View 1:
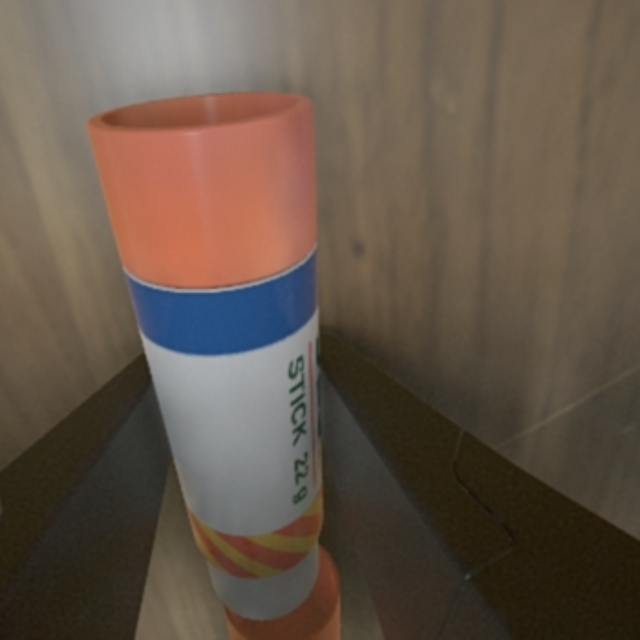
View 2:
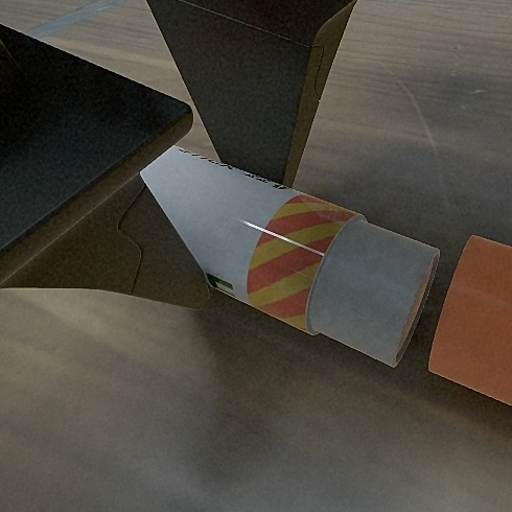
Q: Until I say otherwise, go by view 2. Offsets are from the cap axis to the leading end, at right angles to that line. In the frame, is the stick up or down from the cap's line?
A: It's down from the line in the frame.
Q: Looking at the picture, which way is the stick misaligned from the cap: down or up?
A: Down
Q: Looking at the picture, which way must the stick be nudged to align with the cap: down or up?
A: Up
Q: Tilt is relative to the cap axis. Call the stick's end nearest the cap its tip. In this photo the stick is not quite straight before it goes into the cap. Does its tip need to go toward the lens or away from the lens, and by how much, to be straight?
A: Toward the lens, 4°
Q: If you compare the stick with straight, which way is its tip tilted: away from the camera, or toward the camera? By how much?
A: Away from the camera, 4 degrees
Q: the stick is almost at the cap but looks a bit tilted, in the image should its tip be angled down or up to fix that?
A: its tip should be angled up.
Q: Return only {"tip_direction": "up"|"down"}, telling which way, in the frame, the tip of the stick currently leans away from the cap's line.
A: {"tip_direction": "down"}
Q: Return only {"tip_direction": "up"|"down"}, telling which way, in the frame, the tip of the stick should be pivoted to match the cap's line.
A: {"tip_direction": "up"}
